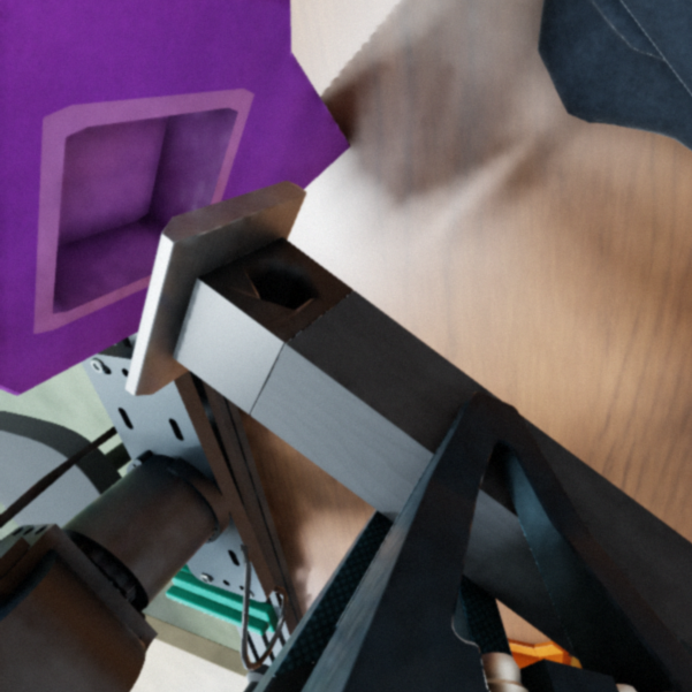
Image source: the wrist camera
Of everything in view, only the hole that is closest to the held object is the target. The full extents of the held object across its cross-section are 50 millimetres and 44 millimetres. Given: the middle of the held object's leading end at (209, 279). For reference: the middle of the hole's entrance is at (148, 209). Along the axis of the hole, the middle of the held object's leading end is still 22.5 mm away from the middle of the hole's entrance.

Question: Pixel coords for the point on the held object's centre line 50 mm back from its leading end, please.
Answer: (373, 402)
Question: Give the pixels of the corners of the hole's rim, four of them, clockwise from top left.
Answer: (65, 129), (240, 106), (195, 255), (52, 318)
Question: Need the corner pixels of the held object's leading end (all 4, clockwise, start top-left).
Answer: (156, 220), (294, 176), (240, 313), (118, 388)
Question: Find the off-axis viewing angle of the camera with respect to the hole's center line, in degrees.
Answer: 59.2°
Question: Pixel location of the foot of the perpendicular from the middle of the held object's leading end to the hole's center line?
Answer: (220, 267)
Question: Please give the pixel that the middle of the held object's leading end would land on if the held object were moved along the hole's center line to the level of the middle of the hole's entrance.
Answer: (136, 221)
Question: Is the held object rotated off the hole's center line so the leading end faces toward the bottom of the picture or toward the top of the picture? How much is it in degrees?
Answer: Down, 1.7°
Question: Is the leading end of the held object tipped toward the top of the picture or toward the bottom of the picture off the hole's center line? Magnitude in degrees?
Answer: Down, 1.7°
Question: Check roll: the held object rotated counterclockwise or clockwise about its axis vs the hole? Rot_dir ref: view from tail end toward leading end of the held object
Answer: Clockwise
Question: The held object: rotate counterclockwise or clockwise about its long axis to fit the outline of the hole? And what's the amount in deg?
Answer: Counterclockwise, 2.1°
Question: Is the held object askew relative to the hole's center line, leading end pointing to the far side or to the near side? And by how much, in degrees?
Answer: Far side, 0.6°
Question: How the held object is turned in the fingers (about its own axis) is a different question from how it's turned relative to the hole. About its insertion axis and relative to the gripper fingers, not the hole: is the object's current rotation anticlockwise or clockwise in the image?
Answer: clockwise
